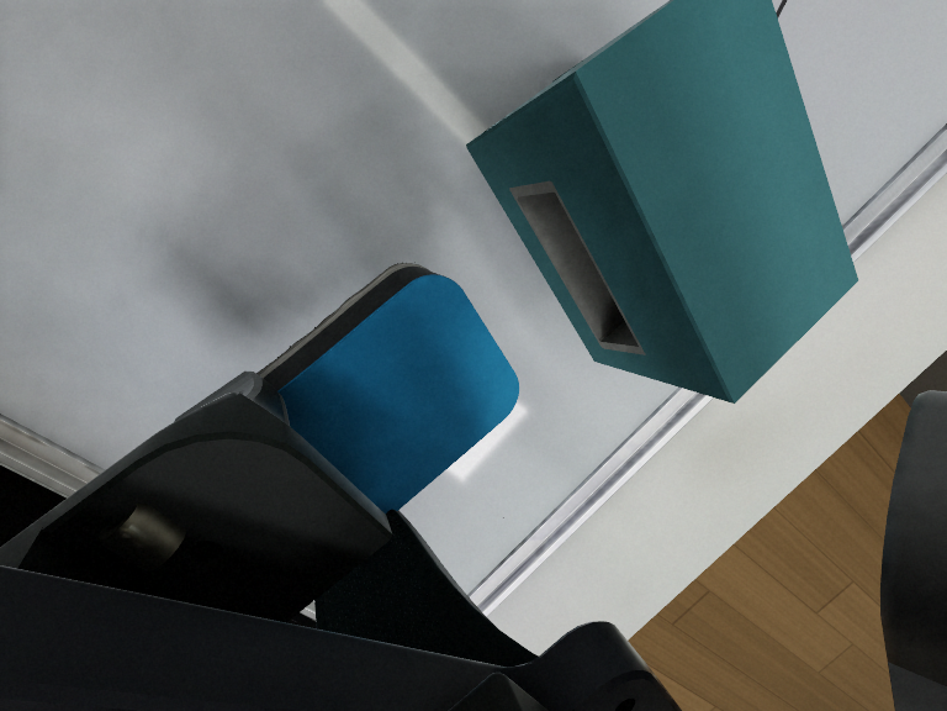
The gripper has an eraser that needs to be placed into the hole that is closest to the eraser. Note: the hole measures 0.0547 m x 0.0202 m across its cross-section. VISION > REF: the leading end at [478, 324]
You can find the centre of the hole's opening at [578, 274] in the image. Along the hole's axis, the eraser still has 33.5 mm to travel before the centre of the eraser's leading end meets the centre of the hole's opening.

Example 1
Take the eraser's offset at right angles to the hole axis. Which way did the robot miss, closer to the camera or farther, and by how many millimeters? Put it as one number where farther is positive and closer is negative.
-2.1 mm
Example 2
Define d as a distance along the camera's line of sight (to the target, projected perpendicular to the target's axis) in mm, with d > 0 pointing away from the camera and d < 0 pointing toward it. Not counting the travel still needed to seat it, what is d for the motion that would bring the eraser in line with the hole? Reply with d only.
2.1
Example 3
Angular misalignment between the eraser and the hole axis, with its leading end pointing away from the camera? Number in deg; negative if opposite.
-1.2
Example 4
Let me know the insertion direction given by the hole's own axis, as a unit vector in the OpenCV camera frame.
[0.76, -0.63, 0.19]
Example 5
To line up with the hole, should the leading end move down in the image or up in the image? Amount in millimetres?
7.2 mm down
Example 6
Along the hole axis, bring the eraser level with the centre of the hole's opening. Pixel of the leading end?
[565, 253]
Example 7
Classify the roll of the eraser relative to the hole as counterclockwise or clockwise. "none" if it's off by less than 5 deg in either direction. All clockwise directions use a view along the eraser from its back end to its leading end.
Clockwise
